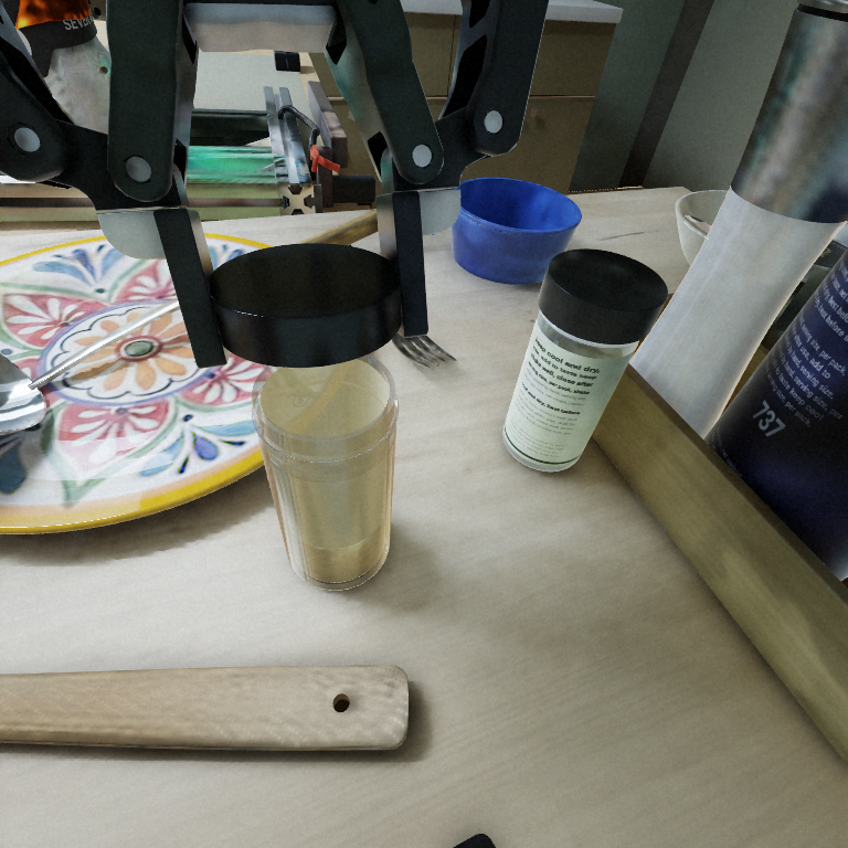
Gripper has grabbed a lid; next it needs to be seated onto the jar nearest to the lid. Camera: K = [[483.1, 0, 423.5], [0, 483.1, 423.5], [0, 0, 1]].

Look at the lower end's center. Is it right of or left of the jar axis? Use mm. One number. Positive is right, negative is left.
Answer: -2.1
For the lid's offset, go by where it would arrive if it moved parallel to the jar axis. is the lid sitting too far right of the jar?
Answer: no
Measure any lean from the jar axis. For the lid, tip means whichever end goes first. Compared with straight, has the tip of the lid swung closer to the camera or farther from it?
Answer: closer
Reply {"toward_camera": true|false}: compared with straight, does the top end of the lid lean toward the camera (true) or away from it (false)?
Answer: {"toward_camera": false}
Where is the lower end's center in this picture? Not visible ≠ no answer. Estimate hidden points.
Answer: [311, 319]
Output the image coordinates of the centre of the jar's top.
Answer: [325, 388]
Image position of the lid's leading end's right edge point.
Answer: [400, 313]
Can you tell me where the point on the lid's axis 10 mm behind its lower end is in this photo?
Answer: [307, 285]
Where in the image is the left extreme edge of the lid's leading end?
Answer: [216, 326]
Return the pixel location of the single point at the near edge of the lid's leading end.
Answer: [315, 368]
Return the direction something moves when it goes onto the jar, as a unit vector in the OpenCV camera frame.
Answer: [-0.08, 0.68, 0.72]
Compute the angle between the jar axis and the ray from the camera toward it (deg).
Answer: 47 degrees
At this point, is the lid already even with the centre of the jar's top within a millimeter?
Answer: no
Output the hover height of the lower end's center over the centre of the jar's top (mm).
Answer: 26.4 mm
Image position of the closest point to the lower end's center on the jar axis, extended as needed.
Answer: [319, 319]
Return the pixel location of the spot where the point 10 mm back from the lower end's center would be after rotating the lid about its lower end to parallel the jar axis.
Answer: [308, 288]
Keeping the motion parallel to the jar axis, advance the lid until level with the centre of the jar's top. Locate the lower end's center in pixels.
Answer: [318, 388]
